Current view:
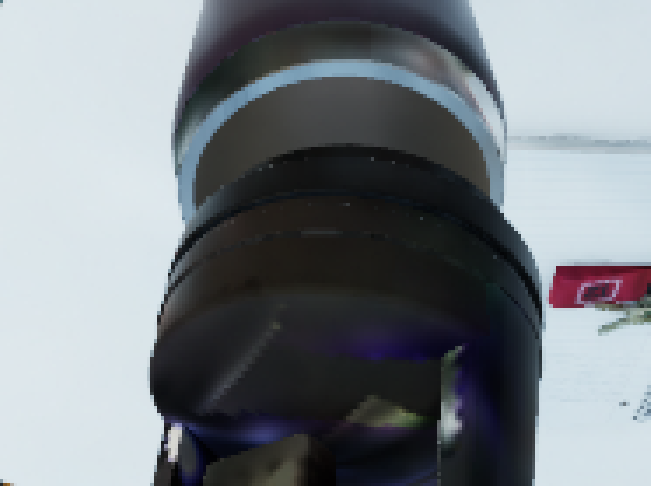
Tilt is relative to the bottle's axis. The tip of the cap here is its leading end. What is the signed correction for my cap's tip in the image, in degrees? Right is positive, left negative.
-8.2°
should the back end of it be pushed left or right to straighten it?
right
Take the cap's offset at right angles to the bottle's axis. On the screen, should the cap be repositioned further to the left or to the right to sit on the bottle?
It should be repositioned further to the left.
